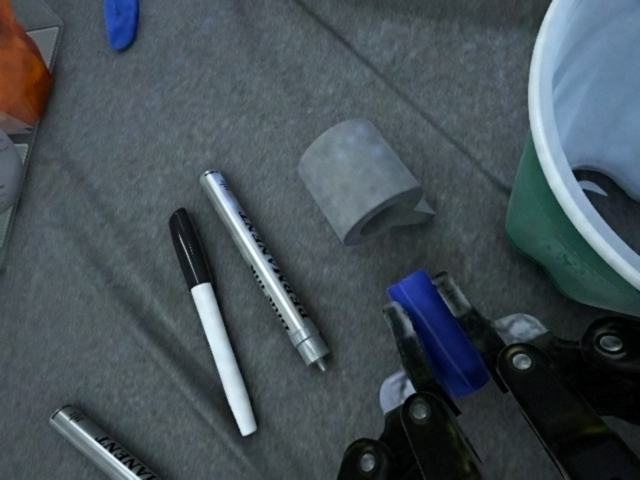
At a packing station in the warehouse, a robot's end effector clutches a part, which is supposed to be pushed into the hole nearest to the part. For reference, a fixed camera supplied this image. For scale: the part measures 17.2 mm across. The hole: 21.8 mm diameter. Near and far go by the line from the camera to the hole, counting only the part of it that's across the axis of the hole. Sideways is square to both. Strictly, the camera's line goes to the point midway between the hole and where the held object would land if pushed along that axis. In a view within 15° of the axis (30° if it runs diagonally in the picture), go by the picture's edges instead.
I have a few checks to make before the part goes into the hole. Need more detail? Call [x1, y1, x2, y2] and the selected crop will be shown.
[250, 150, 560, 460]
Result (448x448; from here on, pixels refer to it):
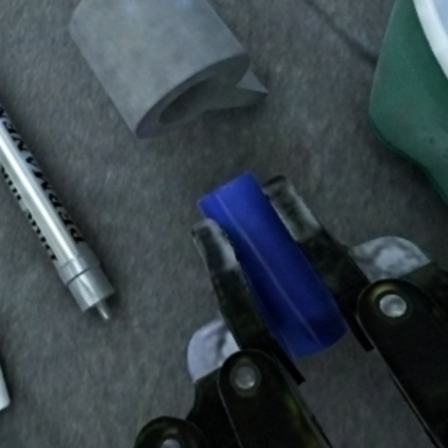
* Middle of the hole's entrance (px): (192, 99)
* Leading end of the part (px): (222, 186)
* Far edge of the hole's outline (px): (198, 108)
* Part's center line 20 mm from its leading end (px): (265, 253)
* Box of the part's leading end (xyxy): [195, 169, 250, 202]
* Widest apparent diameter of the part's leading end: 64 px
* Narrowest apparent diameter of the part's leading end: 1 px
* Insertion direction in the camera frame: [-0.50, -0.81, 0.32]
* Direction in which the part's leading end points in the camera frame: [-0.50, -0.84, 0.22]
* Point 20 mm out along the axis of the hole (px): (235, 160)
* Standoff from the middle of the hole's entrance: 23.5 mm
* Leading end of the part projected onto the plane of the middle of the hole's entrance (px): (174, 115)
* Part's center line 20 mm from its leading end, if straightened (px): (267, 253)

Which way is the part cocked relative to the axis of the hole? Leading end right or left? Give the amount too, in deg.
2° right

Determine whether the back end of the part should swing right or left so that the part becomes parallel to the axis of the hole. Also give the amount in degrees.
2° right

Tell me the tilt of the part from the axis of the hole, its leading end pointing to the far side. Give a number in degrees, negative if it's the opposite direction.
-6

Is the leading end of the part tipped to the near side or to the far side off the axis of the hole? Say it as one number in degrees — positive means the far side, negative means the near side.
-6

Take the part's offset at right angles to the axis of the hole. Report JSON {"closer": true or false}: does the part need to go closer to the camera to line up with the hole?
{"closer": true}

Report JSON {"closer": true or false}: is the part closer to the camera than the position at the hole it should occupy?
{"closer": false}

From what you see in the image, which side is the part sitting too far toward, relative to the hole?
The left

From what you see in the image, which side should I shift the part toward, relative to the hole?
The right
